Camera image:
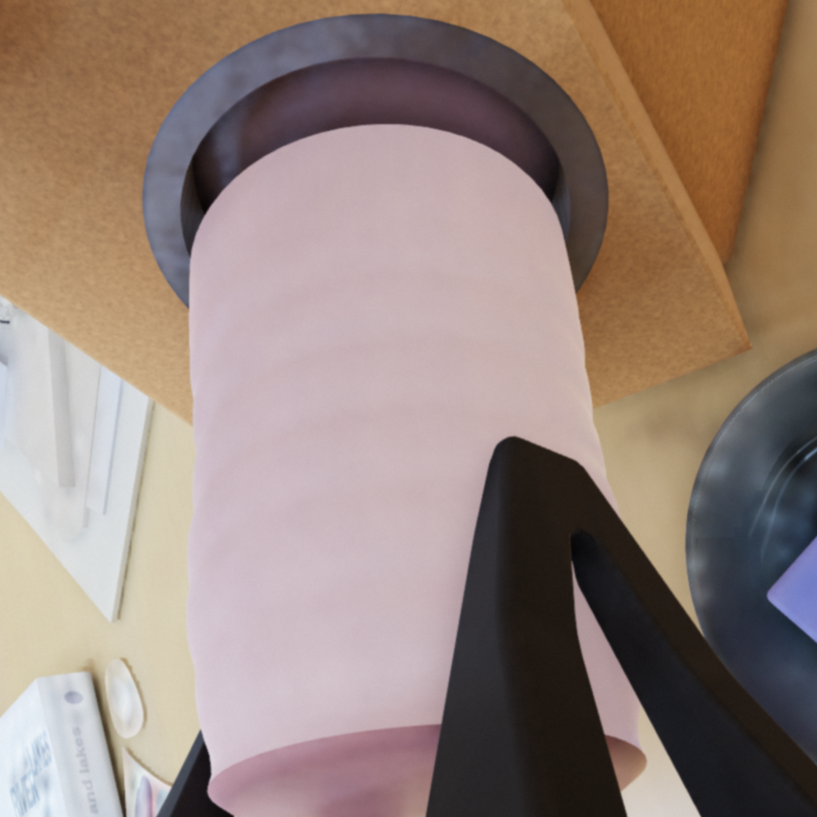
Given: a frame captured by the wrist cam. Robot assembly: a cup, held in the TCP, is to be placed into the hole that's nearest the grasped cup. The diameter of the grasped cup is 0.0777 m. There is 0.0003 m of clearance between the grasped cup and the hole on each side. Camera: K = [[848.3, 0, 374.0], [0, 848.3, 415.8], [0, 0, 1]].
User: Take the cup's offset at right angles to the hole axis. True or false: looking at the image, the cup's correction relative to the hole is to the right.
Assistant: False
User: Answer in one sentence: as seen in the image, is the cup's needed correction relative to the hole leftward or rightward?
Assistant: Its needed correction is leftward.
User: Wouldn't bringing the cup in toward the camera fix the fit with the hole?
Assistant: Yes
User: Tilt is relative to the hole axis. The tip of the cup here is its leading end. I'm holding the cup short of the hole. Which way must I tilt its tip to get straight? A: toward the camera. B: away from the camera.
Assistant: B
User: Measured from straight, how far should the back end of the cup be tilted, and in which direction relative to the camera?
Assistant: 2°, toward the camera
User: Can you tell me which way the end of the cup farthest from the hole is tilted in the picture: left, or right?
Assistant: Right
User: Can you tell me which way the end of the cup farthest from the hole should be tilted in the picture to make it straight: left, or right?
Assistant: Left
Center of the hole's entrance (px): (375, 238)
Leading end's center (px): (378, 280)
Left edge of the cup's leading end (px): (193, 286)
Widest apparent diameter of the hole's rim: 390 px
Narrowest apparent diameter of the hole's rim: 305 px
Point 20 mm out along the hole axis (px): (374, 308)
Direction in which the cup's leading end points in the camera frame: [-0.05, -0.81, 0.58]
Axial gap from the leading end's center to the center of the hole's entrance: 2.4 mm
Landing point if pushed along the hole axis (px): (378, 272)
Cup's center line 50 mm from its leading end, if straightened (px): (377, 478)
